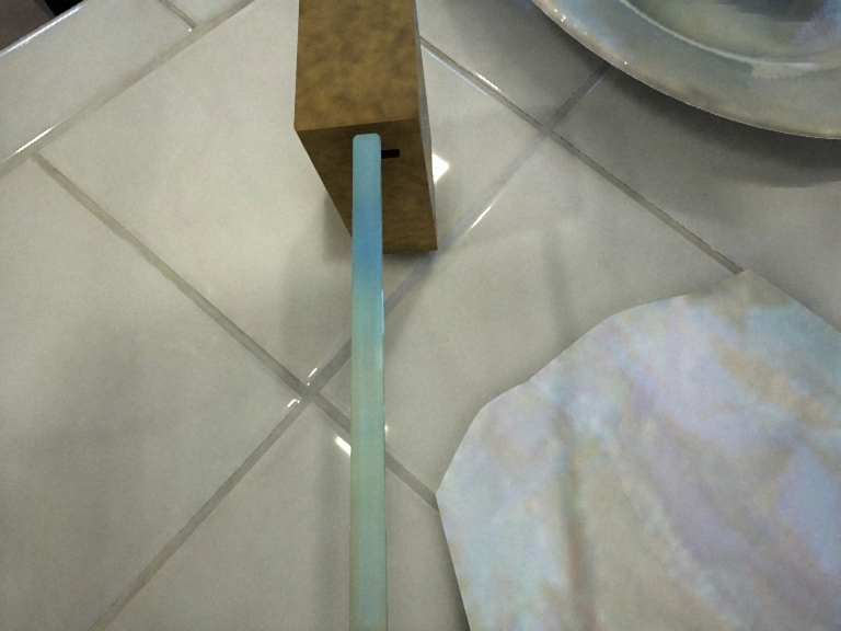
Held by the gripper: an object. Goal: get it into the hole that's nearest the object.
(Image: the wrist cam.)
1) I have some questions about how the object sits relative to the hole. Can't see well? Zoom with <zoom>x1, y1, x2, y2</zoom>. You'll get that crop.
<zoom>190, 50, 430, 290</zoom>
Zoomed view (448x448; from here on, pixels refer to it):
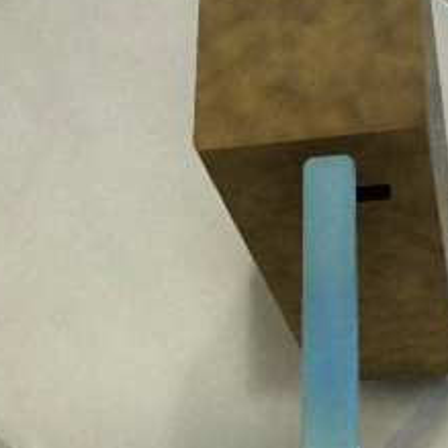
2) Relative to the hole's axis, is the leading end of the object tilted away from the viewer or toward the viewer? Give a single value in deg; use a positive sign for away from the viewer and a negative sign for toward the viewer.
+1
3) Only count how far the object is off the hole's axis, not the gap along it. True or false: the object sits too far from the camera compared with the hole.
False
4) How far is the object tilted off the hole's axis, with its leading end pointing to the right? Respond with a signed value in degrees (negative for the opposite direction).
+1
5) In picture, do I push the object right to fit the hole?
Yes
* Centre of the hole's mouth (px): (363, 194)
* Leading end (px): (329, 160)
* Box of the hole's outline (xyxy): [336, 183, 391, 204]
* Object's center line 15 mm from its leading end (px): (329, 303)
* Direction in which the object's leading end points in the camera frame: [-0.04, -0.95, 0.31]
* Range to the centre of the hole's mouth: 9.4 cm
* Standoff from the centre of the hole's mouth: 1.9 mm
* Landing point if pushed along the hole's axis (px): (329, 143)
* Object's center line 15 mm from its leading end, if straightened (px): (331, 304)
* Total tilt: 1°
